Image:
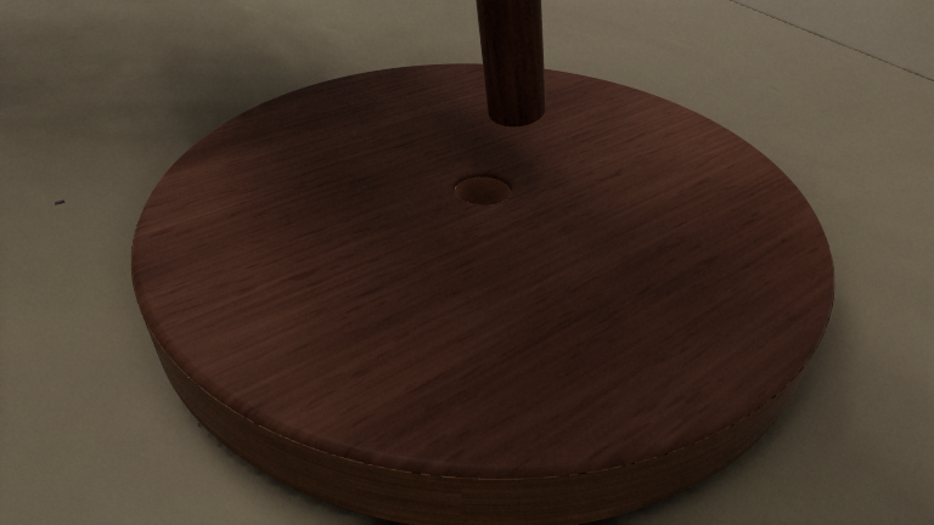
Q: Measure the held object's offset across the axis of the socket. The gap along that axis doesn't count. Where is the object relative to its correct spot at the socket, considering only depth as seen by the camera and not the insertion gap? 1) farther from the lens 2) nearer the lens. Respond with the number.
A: 1
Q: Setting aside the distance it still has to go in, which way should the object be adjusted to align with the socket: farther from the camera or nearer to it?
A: Nearer
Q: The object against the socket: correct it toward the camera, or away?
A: toward the camera
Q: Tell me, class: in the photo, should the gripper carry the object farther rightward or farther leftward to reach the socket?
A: It should carry it farther leftward.
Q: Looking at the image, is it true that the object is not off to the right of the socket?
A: No
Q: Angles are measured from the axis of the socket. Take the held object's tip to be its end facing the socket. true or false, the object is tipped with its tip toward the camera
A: false
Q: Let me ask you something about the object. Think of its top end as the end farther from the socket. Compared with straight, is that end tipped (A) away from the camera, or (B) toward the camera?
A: B
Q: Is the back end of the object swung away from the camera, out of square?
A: No
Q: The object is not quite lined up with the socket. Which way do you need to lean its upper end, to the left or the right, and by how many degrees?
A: To the right, 8°
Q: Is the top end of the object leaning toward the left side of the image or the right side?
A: Left side
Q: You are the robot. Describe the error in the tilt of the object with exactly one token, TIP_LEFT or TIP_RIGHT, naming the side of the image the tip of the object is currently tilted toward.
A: TIP_RIGHT
